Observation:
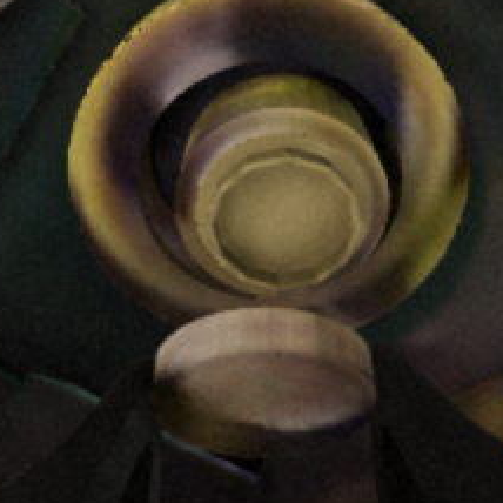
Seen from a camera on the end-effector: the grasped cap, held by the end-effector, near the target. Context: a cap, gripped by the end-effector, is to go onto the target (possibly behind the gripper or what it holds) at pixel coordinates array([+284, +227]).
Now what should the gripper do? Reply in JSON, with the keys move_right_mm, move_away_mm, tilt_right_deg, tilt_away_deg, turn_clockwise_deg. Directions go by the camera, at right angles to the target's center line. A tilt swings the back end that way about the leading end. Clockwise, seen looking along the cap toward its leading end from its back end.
{"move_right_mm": 5.6, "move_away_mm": -10.6, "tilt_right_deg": 0, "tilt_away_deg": -15, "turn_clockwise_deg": 0}

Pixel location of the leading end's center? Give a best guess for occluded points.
[263, 372]

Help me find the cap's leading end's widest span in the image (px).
217 px

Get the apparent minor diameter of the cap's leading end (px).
115 px

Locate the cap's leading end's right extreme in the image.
[371, 366]

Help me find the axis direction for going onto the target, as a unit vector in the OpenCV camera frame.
[-0.02, -0.46, 0.89]

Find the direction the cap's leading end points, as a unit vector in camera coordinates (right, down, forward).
[-0.02, -0.68, 0.74]

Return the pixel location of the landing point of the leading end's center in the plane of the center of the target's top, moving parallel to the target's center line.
[261, 268]

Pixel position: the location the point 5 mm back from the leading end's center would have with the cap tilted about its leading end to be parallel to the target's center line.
[263, 391]

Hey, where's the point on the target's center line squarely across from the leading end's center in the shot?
[292, 327]

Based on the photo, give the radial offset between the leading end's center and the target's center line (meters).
0.012 m
